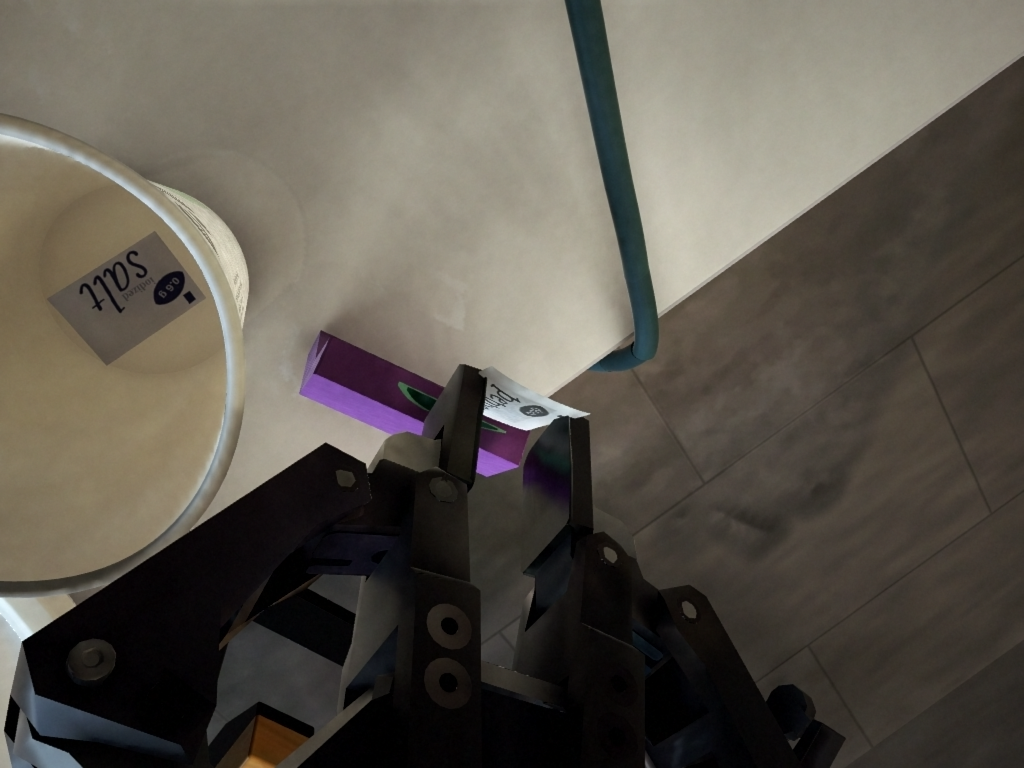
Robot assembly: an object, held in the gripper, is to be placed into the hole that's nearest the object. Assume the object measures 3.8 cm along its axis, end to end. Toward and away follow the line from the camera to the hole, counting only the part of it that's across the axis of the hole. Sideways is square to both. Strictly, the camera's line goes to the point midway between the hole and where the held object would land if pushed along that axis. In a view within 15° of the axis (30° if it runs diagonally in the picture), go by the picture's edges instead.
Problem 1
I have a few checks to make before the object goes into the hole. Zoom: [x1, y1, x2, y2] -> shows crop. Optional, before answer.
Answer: [370, 280, 640, 550]
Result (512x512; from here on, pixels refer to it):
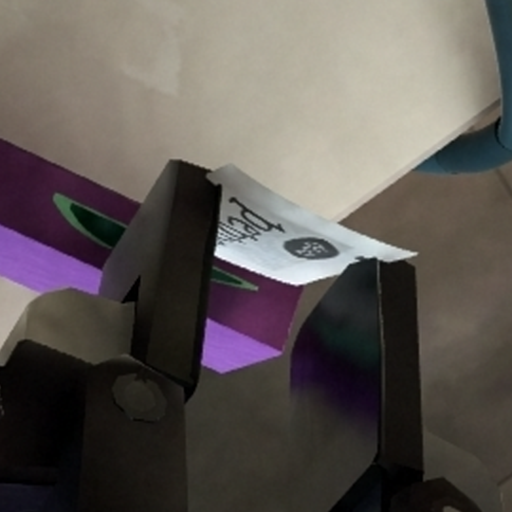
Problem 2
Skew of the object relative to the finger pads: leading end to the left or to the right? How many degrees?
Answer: 1 deg left
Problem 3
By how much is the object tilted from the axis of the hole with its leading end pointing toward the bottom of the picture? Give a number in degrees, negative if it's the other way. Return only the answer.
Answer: -3
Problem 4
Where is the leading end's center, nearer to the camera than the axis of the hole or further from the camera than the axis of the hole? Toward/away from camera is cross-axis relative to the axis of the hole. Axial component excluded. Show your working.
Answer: Leading end at (216, 252), hole at (154, 253)
Gap along the axis ≈ 2.6 mm
Pushed straight in, it lands at (209, 256)
Its miss has a component of 47.0 px further from the camera
Scale that way ≈ 6.3 px/mm
Offset = 47.0 / 6.3 = 7.5 mm
Final answer: further
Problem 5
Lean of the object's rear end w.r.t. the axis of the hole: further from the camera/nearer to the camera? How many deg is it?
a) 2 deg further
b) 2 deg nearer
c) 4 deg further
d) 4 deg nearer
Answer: d
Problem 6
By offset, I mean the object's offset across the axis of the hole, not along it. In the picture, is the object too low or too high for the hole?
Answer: It's too low in the picture.
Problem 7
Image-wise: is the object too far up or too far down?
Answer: Too far down
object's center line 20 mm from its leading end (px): (268, 234)
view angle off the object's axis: 22 deg
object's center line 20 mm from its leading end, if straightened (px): (272, 222)
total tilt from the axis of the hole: 5 deg
